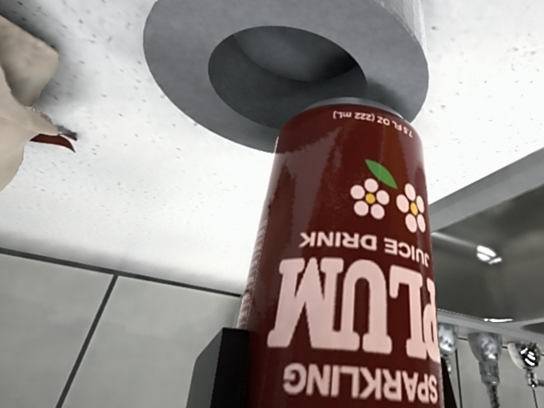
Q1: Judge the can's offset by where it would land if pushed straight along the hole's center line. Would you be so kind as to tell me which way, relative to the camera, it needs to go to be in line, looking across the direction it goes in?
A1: Toward the camera
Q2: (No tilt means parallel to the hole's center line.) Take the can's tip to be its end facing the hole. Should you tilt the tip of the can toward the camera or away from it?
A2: away
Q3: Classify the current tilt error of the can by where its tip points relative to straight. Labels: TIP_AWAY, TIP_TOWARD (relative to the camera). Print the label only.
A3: TIP_TOWARD
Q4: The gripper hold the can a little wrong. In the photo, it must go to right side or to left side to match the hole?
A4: Left side
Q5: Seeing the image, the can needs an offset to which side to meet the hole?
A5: The left
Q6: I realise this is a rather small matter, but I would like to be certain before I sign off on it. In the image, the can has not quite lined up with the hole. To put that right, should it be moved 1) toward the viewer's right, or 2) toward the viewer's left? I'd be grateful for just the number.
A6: 2
